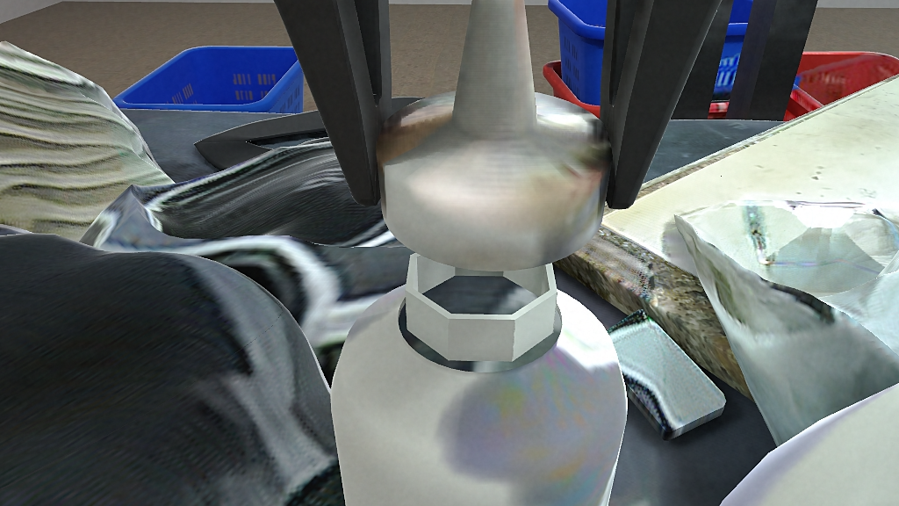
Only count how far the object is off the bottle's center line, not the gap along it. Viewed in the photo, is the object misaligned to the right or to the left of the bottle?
Right
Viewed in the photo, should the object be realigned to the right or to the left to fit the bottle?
Left
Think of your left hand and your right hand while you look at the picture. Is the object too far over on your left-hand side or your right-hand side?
It's too far over on the right-hand side.
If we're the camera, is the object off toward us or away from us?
toward us
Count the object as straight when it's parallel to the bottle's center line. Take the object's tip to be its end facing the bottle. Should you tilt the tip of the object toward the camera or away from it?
toward
